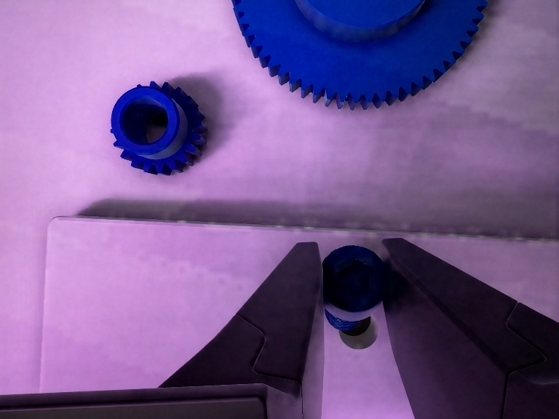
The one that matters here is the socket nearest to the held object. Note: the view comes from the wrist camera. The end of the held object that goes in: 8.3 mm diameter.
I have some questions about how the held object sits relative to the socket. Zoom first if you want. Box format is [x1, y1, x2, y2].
[230, 229, 420, 419]
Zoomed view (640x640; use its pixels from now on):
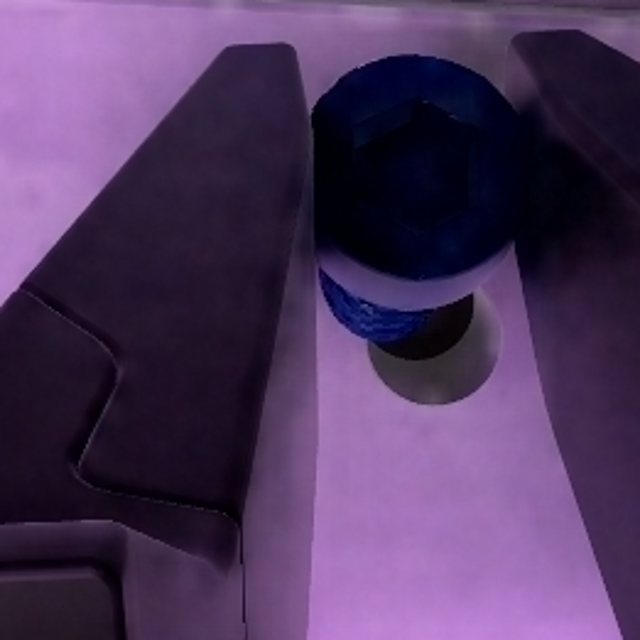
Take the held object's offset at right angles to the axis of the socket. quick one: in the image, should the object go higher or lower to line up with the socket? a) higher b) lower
b
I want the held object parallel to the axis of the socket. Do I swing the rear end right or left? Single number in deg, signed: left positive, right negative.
0
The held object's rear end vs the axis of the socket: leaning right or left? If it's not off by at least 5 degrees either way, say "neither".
neither
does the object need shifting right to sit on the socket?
yes
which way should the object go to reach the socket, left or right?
right
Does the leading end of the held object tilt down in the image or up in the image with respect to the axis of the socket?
down
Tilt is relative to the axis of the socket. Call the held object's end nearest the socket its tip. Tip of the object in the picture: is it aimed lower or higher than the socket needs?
lower
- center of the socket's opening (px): [434, 338]
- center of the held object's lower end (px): [380, 280]
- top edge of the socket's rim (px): [434, 273]
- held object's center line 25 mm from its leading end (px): [407, 176]
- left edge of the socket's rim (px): [368, 338]
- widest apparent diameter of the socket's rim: 132 px
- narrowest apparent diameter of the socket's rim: 128 px
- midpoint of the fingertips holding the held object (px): [383, 124]
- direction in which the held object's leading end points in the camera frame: [0.04, 0.39, 0.92]
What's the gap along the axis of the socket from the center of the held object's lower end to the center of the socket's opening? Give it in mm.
Can't tell exactly from nearly end-on: roughly 0 to 12 mm. A side view would settle it.
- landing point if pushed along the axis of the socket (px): [376, 271]
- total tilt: 23 degrees
